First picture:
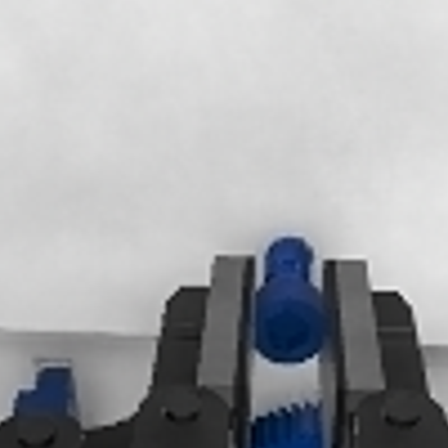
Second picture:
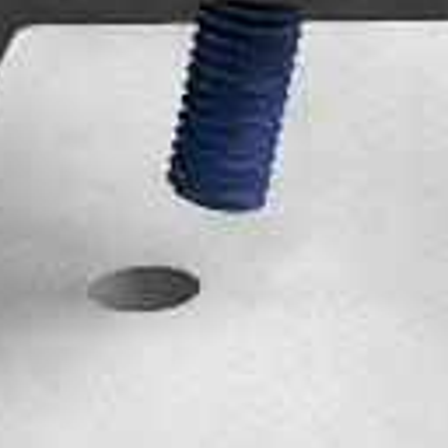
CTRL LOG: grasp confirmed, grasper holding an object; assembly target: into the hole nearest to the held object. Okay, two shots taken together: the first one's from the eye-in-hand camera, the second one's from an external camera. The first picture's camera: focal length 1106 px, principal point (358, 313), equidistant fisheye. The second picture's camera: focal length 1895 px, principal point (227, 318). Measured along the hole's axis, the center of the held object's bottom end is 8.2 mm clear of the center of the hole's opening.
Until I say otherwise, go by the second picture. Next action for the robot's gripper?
Swing the object's back end 13 degrees left, pivoting on its leading end. Move the object 6.1 mm left. Then guide it straight in.
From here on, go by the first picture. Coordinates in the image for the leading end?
(288, 257)
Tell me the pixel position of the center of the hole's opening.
(290, 256)
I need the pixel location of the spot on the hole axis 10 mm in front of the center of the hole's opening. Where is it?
(289, 289)
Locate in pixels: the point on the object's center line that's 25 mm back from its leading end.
(287, 323)
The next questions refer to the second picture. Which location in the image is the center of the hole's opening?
(143, 287)
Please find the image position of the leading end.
(215, 191)
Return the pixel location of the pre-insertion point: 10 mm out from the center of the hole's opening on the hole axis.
(137, 172)
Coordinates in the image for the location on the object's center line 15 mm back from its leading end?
(252, 12)
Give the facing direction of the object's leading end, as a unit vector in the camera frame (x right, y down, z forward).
[-0.19, 0.88, 0.44]
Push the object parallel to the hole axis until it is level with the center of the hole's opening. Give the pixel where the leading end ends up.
(219, 284)
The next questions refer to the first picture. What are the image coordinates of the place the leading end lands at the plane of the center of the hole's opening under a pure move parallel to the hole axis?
(289, 230)
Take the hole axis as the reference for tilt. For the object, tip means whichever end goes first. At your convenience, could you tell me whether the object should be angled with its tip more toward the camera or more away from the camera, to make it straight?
Toward
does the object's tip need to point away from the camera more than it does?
no
